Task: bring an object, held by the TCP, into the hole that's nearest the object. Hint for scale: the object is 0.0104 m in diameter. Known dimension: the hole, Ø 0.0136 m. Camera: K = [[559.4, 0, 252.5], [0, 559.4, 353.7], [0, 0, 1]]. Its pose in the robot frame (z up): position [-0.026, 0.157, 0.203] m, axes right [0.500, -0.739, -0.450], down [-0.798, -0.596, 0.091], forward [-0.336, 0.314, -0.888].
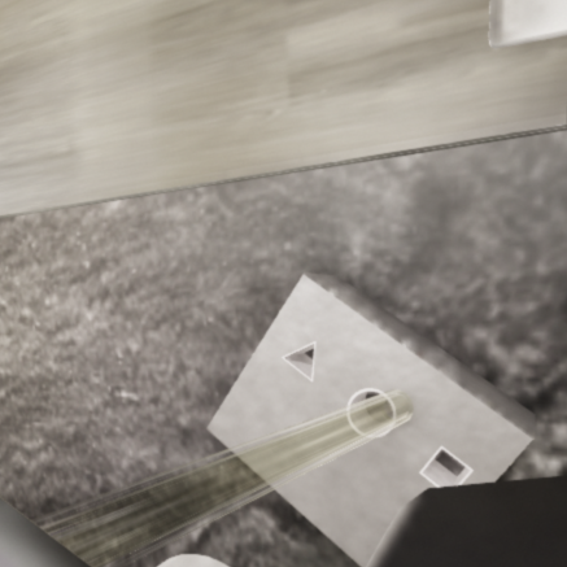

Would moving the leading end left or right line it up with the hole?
Left

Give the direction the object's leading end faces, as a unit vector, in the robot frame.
[0.08, -0.12, -0.99]

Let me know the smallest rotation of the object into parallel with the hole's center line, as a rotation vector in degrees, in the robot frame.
[7, 5, 0]

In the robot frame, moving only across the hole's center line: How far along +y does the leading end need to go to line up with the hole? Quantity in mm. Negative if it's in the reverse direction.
5.1

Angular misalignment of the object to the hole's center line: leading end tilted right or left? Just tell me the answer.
Right

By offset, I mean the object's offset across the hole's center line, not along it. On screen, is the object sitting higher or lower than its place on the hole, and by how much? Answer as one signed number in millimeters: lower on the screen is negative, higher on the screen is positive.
+3.0 mm

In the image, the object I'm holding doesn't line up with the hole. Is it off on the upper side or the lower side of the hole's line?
upper

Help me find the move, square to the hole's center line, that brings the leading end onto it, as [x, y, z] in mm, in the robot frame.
[-7.1, 5.1, 0.0]

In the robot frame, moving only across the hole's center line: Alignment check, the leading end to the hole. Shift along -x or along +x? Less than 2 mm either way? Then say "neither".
-x
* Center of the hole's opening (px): [370, 413]
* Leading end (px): [396, 406]
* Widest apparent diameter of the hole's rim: 45 px
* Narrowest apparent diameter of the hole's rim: 42 px
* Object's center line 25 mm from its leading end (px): [361, 421]
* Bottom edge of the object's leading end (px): [396, 423]
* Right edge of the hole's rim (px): [393, 415]
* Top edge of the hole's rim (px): [371, 391]
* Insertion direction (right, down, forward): [0.45, -0.09, 0.89]
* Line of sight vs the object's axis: 23°
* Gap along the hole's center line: 1.5 mm
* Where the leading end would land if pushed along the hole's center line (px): [397, 405]
